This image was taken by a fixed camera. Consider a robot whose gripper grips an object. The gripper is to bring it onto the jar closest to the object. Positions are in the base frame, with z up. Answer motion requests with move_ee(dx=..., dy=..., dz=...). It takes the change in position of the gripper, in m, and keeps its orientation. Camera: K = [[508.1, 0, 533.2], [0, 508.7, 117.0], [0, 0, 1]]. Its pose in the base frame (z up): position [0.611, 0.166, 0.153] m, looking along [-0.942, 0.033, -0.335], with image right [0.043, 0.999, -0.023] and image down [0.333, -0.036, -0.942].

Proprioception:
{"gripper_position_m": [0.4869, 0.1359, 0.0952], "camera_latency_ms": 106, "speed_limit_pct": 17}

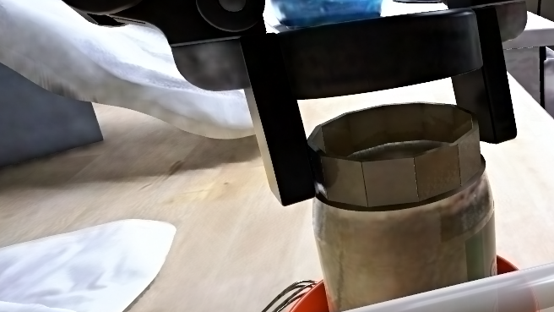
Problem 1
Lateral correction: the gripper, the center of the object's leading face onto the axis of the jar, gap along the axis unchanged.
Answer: move_ee(dx=0.0020, dy=0.0012, dz=0.0000)
